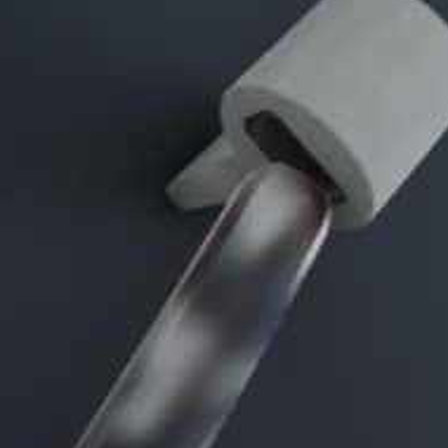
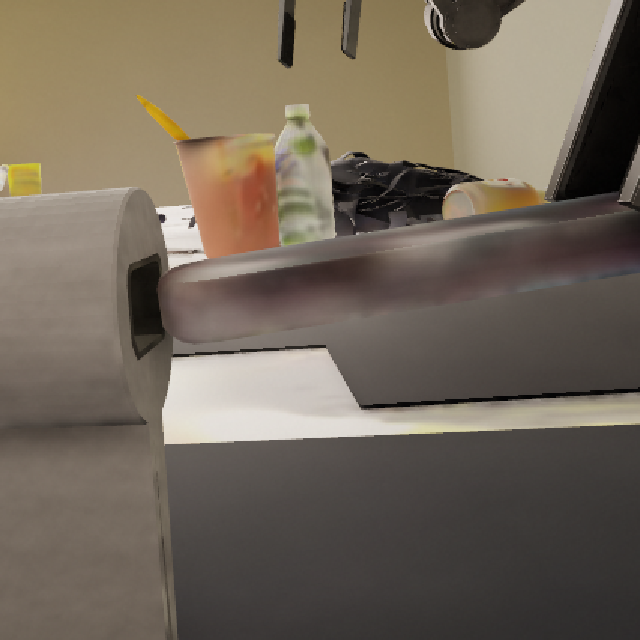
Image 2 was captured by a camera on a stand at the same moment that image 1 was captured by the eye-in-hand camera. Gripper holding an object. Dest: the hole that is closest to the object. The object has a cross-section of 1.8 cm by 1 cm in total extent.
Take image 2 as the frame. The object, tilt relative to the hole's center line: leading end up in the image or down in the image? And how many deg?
down, 6 deg
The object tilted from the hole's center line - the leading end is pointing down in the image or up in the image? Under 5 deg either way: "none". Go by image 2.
down
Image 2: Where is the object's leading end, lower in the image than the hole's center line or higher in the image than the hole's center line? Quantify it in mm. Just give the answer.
lower, 0.5 mm
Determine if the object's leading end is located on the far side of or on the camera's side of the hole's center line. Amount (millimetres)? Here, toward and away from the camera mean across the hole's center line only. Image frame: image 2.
far side, 3.6 mm
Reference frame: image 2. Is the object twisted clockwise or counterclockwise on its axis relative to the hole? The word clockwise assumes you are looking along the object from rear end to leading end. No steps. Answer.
counterclockwise
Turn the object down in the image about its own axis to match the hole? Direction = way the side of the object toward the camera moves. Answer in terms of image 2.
no
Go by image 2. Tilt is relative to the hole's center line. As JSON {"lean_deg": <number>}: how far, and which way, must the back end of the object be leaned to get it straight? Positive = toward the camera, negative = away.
{"lean_deg": 11}
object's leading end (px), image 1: (299, 178)
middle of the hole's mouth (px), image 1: (293, 161)
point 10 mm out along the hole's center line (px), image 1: (260, 195)
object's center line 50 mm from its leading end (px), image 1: (170, 402)
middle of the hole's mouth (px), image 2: (148, 303)
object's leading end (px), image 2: (159, 306)
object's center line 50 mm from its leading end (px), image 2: (465, 256)
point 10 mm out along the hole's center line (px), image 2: (210, 300)
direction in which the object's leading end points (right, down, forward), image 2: [-0.99, 0.16, -0.01]
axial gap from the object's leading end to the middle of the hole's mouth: 1.0 mm
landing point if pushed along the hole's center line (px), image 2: (153, 306)
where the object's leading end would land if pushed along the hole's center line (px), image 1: (302, 175)
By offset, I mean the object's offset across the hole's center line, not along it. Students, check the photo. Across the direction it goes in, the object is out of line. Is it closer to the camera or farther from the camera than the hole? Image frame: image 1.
Farther
